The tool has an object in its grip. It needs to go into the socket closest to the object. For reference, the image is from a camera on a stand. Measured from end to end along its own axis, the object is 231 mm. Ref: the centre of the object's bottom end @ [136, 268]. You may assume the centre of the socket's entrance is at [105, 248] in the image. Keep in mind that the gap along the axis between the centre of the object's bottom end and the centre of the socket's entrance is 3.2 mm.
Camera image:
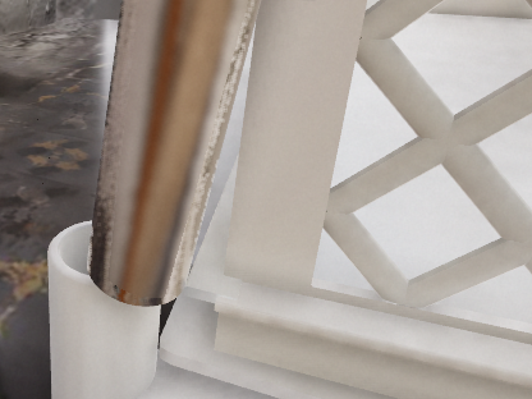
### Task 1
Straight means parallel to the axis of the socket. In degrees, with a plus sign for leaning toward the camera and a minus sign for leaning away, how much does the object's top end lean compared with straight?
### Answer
+8°
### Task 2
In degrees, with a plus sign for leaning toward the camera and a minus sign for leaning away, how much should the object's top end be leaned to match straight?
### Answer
-8°
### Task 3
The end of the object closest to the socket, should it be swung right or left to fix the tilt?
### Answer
It should be swung right.
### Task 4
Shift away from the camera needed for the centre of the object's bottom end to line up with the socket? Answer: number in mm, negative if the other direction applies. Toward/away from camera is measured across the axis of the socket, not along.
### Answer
+9.9
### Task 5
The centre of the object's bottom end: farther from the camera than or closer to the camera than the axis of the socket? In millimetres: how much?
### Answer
closer, 9.9 mm
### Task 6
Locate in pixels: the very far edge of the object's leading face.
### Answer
[137, 235]
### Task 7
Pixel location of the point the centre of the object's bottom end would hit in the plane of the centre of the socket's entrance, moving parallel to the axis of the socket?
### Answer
[135, 285]
